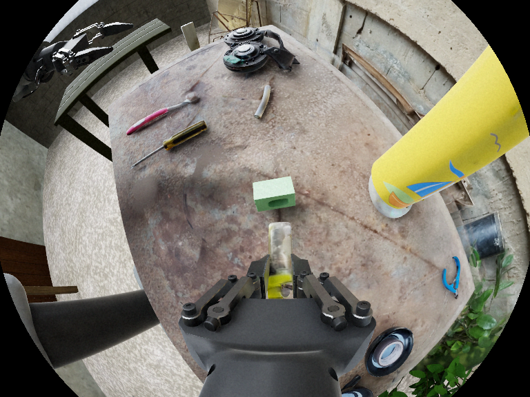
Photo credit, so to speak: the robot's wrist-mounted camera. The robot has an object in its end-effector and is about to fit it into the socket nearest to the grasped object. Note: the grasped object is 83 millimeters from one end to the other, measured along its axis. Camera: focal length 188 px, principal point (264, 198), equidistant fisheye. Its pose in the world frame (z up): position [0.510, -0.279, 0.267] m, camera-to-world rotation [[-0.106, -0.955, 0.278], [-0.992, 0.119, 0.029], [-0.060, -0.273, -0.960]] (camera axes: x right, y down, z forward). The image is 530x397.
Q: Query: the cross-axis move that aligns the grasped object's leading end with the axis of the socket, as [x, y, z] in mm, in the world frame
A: [0.2, -2.5, 0.3]
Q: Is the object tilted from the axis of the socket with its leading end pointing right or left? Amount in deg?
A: Right, 6°
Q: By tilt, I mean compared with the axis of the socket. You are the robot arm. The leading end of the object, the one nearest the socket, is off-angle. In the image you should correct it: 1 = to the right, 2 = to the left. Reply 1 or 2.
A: 2
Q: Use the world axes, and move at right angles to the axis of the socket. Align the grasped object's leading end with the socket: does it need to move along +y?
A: No
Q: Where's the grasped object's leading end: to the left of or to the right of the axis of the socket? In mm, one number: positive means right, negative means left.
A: -2.5
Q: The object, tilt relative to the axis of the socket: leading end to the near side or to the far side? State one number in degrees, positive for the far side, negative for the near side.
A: 5
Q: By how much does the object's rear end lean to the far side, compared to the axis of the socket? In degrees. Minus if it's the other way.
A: -5
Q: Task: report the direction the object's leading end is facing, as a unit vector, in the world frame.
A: [0.87, -0.09, -0.48]
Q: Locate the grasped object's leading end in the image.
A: (279, 224)
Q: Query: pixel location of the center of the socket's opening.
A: (278, 202)
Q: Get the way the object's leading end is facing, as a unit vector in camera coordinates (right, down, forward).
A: [0.02, -0.71, 0.70]
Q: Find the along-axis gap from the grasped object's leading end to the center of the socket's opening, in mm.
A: 30.5 mm
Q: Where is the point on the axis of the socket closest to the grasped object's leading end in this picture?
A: (282, 224)
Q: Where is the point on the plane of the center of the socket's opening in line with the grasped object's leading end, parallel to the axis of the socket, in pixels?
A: (276, 203)
